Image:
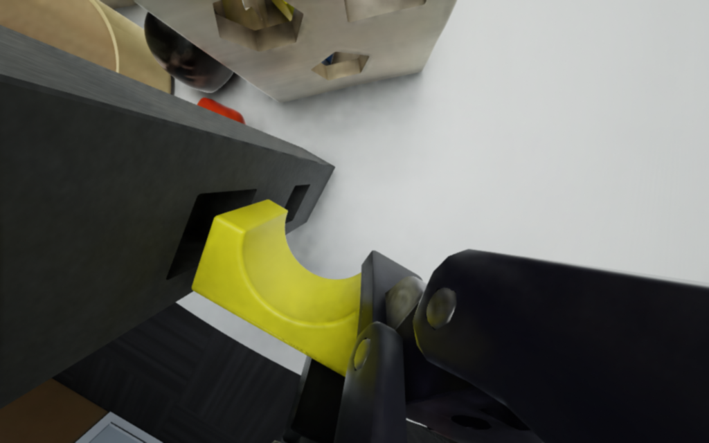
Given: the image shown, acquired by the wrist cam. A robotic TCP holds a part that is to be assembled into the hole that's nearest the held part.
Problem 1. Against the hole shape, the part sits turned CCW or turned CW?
CCW
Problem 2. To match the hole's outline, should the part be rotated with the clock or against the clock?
with
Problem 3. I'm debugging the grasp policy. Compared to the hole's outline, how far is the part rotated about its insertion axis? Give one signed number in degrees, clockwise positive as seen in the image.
-5°
